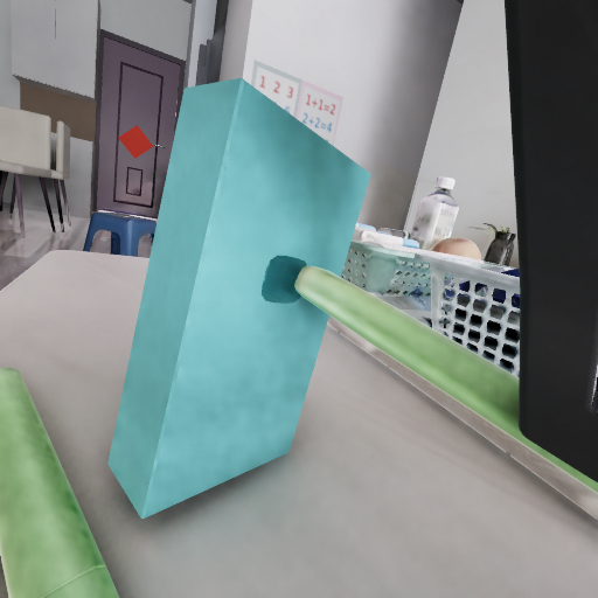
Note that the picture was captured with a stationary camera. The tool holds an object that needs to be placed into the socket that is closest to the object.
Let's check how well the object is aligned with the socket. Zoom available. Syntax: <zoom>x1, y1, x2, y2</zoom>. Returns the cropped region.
<zoom>180, 140, 470, 430</zoom>
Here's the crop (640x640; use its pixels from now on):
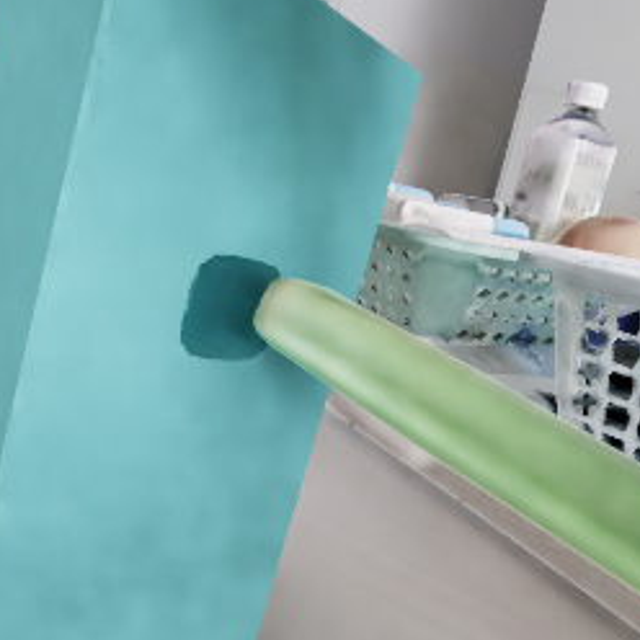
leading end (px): [278, 302]
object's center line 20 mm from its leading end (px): [392, 372]
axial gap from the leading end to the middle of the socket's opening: 3.3 mm
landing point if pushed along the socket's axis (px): [262, 296]
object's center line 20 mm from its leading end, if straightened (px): [397, 344]
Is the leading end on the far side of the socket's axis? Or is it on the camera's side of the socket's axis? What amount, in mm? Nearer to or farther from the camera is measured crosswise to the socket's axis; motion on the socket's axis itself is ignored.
4.6 mm to the far side
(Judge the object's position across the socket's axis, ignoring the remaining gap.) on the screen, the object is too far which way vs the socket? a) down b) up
b
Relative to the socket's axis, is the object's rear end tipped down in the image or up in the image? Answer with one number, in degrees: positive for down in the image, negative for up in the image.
10.4
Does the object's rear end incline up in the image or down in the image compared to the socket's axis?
down
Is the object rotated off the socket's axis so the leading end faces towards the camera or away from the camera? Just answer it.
towards
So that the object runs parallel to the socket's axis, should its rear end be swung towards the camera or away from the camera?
towards
